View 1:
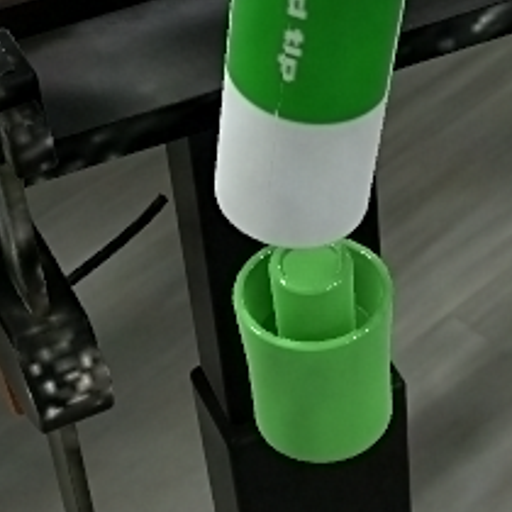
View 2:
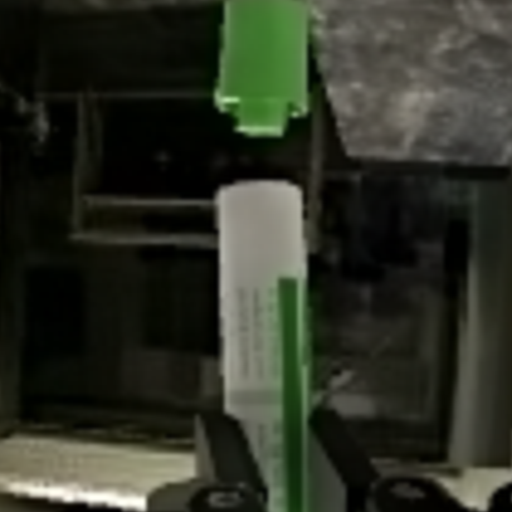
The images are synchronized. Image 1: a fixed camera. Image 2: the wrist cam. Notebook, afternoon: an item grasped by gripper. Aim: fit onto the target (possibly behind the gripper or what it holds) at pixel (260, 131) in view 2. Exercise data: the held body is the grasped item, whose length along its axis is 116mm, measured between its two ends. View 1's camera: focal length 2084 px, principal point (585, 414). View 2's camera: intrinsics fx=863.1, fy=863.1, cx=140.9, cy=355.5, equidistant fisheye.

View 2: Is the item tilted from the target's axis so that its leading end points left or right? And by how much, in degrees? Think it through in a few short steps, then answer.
Leading end at (259, 190)
50 mm back along its center line: (269, 440)
If it were straight, that would be at (243, 436)
The difference has a component of 25.8 px right
At about 4.99 px/mm, that's 25.8 / 4.99 = 5.2 mm
Its back end leans asin(5.2 / 50) = 6° that way, so its leading end points left
Answer: Left, 6°
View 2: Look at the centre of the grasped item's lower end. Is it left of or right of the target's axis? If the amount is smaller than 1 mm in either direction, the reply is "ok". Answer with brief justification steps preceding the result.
Leading end at (259, 190), target at (260, 131)
Gap along the axis ≈ 11.8 mm
Pushed straight on, it lands at (261, 133)
Its miss has a component of 1.3 px right
Scale that way ≈ 4.95 px/mm
Offset = 1.3 / 4.95 = 0.3 mm
Answer: ok
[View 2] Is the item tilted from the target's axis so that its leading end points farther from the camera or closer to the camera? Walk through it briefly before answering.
If it were straight, the item would be seen about 83° from end-on
It's seen about 76° from end-on
Its back end leans 83 - 76 = 7° closer to the camera, so its leading end points farther from the camera
Answer: Farther
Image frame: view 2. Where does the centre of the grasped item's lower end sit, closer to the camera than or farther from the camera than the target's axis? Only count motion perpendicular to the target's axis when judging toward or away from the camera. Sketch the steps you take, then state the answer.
View 2: leading end at (259, 190), target at (260, 131)
View 1: leading end at (291, 196), target at (310, 261)
Let g be the gap along the axis, d the offset away from view 2's camera, and s the offset to the right in view 2
s ≈ 0.3 mm
In view 2 it looks 11.9 mm out along the axis: 0.98 g + 0.19 d = 11.9
In view 1 it looks -1.6 mm across the axis (right is positive): -0.85 d + 0.52 s = -1.6
Solving: g = 11.7 mm, d = 2.1 mm
Answer: Farther
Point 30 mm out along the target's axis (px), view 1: (294, 61)
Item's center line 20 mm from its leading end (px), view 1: (310, 60)
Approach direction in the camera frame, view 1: [-0.05, 0.64, 0.77]
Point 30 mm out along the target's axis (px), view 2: (252, 280)
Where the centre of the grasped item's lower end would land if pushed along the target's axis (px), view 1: (297, 270)
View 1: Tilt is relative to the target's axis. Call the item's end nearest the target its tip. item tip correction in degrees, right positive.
9
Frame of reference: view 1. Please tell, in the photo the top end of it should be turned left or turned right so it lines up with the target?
left
